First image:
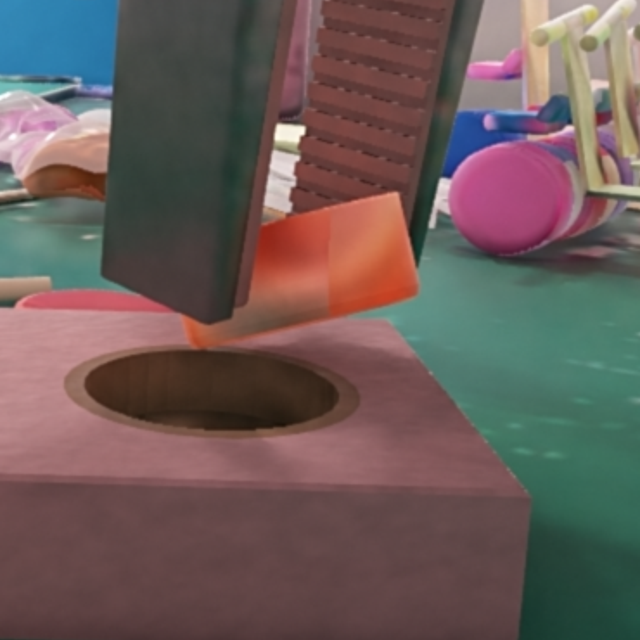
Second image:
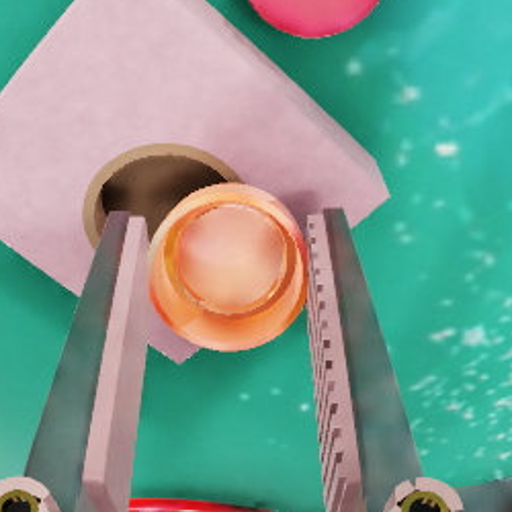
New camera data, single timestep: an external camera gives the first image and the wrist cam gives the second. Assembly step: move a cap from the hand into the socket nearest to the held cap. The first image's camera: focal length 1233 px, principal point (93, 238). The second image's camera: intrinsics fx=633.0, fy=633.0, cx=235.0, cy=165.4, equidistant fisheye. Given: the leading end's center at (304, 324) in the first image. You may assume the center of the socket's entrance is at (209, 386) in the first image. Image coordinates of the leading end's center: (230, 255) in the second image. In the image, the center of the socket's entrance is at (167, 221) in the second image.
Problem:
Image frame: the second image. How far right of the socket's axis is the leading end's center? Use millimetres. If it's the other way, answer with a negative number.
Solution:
14
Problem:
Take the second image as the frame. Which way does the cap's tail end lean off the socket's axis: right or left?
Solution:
Left
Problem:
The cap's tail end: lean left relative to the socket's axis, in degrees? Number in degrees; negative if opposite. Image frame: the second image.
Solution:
2
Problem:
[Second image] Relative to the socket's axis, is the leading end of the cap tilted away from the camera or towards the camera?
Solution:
Away
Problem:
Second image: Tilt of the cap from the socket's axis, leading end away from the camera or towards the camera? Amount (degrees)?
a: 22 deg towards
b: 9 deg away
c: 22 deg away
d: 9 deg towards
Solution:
c
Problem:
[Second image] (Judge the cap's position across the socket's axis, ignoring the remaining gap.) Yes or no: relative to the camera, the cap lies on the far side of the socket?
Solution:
Yes
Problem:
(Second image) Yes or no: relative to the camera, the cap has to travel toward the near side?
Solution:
Yes
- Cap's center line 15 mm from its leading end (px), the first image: (277, 218)
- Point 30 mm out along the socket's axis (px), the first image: (219, 162)
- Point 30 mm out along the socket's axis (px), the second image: (153, 308)
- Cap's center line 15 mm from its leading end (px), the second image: (229, 273)
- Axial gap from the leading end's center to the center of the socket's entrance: 7 mm
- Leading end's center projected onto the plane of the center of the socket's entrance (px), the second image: (230, 237)
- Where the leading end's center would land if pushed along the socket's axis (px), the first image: (301, 374)
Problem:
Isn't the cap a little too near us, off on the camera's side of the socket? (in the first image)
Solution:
No
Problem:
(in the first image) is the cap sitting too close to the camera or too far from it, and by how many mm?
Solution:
too far from the camera, 8 mm
